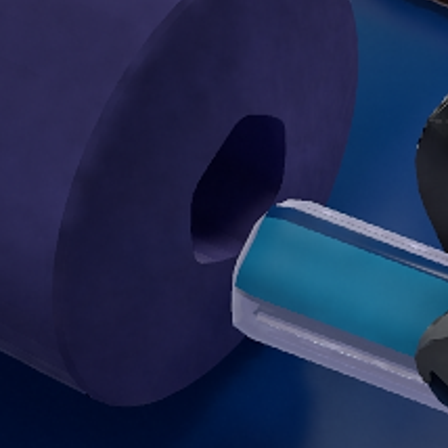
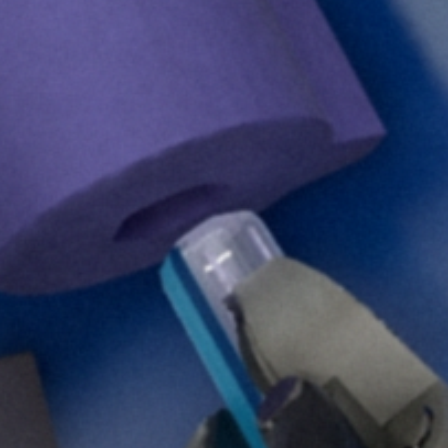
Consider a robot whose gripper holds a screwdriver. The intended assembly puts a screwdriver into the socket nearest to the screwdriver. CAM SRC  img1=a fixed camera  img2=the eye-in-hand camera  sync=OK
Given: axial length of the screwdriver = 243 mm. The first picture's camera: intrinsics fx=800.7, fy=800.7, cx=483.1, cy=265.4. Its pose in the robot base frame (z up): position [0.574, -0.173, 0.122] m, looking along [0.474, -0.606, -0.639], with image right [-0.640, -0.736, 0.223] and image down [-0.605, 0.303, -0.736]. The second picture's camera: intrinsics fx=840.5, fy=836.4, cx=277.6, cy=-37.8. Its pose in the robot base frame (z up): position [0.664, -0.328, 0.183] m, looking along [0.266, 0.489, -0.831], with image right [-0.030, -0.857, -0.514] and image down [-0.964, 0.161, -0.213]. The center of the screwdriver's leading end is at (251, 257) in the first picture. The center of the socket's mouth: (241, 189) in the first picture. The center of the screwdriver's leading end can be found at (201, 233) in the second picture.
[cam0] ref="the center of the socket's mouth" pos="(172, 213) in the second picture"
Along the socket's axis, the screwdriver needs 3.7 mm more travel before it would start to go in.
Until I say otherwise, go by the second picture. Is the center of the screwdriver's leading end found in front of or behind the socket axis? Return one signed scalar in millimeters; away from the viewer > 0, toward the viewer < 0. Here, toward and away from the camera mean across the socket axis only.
+9.5
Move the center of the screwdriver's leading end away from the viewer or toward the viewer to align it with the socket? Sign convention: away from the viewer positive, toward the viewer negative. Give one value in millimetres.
-9.5
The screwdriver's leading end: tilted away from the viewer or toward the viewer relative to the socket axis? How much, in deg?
3° away
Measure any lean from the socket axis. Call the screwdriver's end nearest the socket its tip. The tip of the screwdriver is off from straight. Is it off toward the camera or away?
away
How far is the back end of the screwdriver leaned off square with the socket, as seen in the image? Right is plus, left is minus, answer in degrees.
8°
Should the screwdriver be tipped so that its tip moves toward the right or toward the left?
Its tip should move toward the right.
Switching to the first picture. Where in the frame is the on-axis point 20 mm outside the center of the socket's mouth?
(360, 243)
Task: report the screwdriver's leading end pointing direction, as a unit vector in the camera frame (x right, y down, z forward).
[-0.94, -0.35, 0.01]
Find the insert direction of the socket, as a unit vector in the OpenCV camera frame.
[-0.90, -0.40, 0.15]
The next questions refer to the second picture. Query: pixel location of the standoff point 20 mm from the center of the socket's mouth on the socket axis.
(211, 312)
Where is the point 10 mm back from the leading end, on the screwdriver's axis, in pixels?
(226, 276)
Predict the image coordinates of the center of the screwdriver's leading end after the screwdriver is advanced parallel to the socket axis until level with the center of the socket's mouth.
(194, 216)
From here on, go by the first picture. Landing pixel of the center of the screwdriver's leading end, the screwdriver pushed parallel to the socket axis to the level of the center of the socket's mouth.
(231, 247)
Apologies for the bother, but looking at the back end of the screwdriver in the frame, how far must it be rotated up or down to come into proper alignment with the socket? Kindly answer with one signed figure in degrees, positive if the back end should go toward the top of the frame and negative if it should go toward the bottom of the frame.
-4°
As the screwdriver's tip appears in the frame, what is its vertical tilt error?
Tip tilted down
